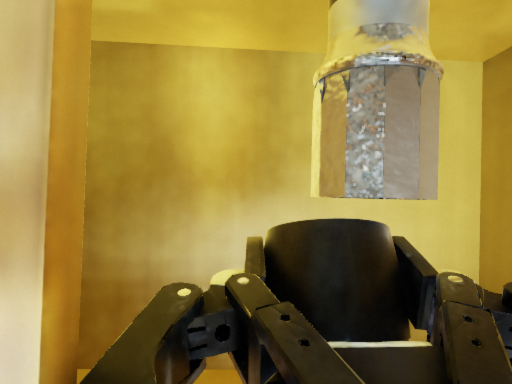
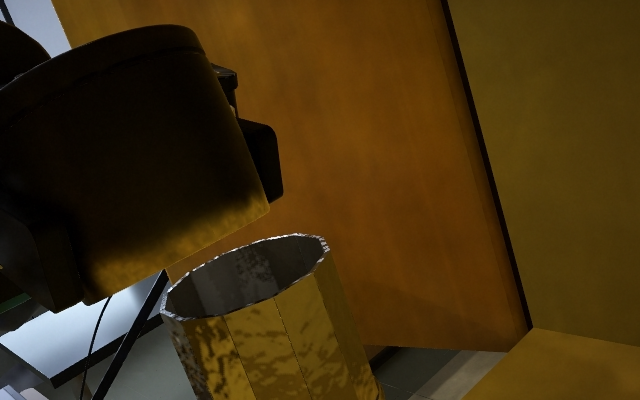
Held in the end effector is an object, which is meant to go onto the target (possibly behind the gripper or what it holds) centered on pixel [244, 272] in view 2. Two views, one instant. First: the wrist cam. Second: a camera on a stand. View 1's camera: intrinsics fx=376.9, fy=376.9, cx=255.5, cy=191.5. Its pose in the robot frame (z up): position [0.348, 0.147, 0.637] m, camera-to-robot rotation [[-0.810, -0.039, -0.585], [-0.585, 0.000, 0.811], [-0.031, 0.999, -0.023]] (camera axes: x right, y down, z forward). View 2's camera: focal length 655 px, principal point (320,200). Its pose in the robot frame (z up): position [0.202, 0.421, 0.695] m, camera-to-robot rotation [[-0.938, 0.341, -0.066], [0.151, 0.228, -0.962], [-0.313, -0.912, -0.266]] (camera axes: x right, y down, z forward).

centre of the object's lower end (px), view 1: (326,230)
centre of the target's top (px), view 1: (371,198)
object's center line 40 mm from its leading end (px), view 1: (332,330)
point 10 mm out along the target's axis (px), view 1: (371,222)
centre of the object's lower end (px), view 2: (182,258)
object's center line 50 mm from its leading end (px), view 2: (90,80)
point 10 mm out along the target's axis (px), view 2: (232,240)
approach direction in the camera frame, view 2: [0.31, 0.91, 0.27]
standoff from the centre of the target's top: 14 mm
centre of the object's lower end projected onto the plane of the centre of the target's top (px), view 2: (202,306)
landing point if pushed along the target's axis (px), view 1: (327,197)
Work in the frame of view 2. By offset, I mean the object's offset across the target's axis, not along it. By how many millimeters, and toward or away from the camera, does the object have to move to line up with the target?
12 mm away from the camera.
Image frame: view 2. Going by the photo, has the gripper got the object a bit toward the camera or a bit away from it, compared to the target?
A bit toward the camera, 12 mm.
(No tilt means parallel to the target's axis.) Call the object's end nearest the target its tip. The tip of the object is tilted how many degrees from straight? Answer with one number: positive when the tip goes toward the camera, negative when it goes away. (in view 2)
+14°
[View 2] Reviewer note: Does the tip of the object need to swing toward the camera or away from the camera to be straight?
The tip needs to swing 14° away from the camera.
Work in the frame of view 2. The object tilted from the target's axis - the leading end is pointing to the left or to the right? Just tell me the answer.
right
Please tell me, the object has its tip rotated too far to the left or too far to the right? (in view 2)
Too far to the right.
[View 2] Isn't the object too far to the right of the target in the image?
No
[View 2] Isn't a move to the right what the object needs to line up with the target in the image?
Yes
